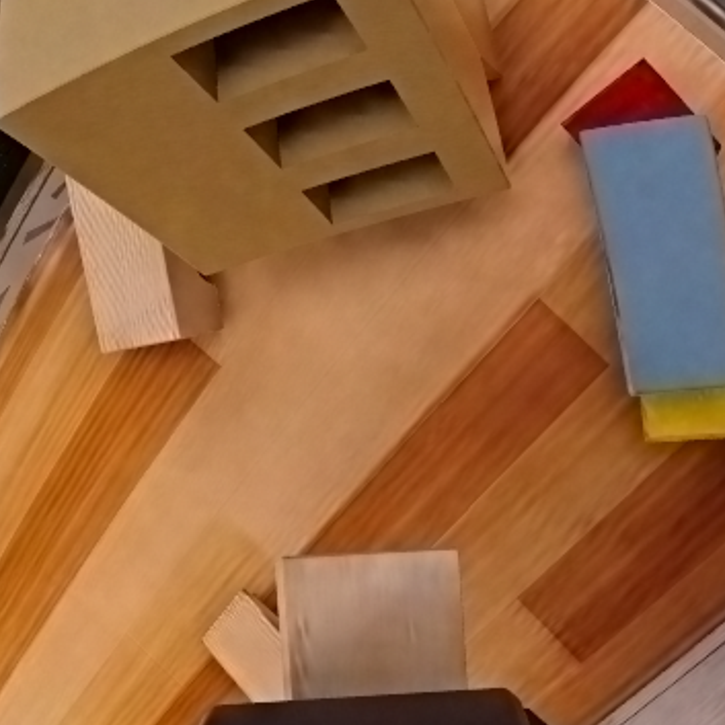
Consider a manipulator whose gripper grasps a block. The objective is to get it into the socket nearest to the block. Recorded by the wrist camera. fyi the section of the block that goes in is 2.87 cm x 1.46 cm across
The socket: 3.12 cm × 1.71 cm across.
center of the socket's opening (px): [331, 126]
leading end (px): [363, 554]
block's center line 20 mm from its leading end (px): [372, 674]
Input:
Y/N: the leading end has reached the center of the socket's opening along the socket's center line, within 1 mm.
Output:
no
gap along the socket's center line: 90.4 mm
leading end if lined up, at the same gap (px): [382, 556]
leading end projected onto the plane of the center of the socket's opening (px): [315, 119]
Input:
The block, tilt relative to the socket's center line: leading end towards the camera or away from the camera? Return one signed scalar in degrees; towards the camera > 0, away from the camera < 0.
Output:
7
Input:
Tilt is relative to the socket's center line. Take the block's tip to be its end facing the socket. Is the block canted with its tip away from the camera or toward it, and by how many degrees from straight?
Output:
Tip toward the camera, 7°
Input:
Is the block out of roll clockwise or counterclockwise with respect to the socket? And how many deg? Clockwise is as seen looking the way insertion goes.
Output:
clockwise, 31°
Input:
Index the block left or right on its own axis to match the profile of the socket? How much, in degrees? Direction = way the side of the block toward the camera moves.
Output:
left, 31°
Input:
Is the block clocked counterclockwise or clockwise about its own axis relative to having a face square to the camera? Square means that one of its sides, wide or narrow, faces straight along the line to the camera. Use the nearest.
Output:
clockwise
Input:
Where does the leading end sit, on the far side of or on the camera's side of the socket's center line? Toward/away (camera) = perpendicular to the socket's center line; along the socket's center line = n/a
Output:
camera's side
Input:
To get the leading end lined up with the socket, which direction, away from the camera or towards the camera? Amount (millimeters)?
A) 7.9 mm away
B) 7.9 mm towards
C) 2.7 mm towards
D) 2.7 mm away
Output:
D
